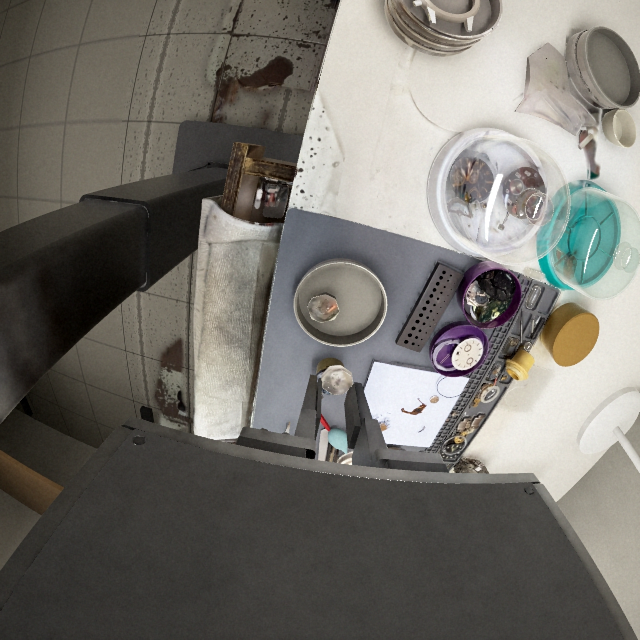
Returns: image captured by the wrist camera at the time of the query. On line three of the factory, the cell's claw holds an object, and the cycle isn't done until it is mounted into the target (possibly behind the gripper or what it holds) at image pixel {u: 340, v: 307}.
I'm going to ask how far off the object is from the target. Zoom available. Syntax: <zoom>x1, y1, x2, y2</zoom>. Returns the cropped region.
<zoom>220, 190, 430, 400</zoom>
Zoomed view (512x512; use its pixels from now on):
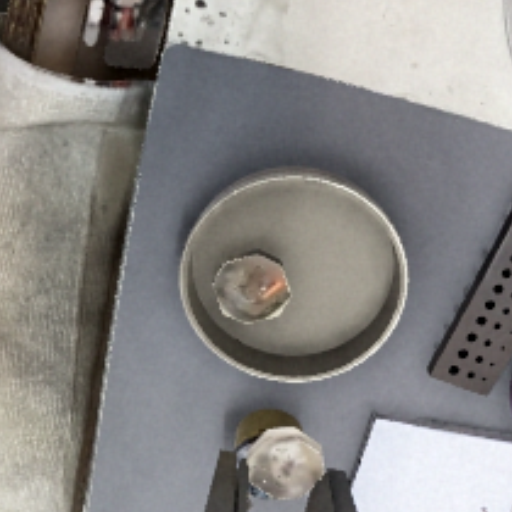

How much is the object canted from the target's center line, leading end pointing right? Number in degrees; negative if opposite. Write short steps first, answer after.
Leading end at (285, 459)
10 mm back along its center line: (285, 484)
If it were straight, that would be at (285, 487)
The difference has a component of 0.0 px left
At about 4.56 px/mm, that's 0.0 / 4.56 = 0.0 mm
Its tail end leans asin(0.0 / 10) = 0° that way
Answer: 0

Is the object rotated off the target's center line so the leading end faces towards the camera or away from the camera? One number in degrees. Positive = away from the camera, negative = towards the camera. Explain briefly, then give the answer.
If it were straight, the object would be seen about 39° from end-on
It's seen about 34° from end-on
Its tail end leans 39 - 34 = 5° towards the camera, so its leading end points away from the camera
Answer: 5

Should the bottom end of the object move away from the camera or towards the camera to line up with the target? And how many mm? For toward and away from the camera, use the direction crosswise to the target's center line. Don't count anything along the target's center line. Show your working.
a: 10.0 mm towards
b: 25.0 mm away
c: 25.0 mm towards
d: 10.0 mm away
Leading end at (285, 459), target at (293, 286)
Gap along the axis ≈ 68.9 mm
Pushed straight in, it lands at (284, 316)
Its miss has a component of 29.5 px away from the camera
Scale that way ≈ 2.96 px/mm
Offset = 29.5 / 2.96 = 10.0 mm
Answer: a

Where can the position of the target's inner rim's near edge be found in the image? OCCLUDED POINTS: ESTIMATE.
(291, 183)

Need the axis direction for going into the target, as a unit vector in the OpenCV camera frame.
[0.04, -0.48, 0.88]

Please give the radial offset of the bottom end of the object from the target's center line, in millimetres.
10.4
